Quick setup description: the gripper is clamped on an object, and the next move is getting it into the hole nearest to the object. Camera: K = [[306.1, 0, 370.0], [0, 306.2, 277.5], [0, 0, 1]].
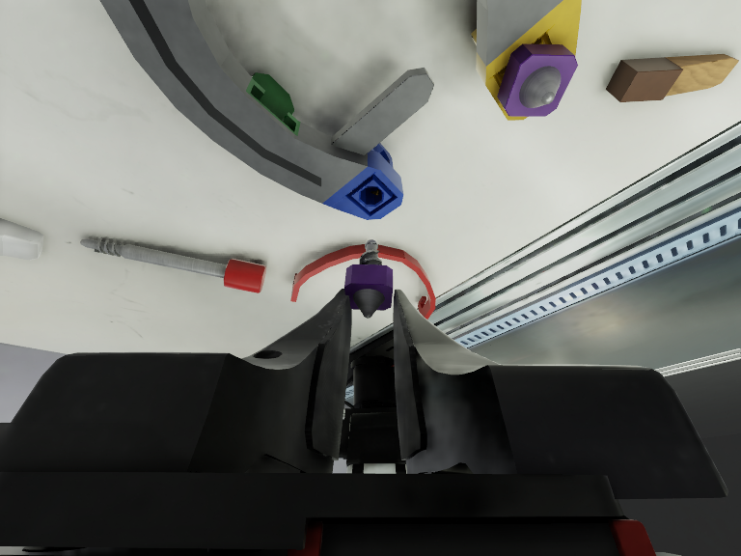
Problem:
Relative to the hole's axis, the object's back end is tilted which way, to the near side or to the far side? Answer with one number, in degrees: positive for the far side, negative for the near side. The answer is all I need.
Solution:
-1
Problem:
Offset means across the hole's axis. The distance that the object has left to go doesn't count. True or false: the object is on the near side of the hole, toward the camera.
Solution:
False
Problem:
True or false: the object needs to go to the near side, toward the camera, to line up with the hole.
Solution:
True
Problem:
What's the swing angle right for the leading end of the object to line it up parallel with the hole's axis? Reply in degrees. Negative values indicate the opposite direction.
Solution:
-4
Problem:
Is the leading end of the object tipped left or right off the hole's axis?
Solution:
Right
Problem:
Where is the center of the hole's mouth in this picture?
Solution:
(371, 196)
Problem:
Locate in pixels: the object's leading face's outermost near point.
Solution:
(371, 238)
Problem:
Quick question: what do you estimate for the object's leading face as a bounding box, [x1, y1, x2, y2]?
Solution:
[365, 238, 377, 246]
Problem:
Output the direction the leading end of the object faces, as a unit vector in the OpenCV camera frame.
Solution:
[0.04, -0.79, 0.61]
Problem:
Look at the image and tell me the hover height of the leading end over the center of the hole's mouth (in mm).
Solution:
25.2
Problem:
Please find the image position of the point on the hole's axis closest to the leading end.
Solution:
(373, 229)
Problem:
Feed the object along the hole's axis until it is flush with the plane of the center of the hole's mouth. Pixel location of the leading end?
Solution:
(370, 210)
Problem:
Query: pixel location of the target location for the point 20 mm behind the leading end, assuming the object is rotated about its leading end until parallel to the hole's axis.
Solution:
(373, 273)
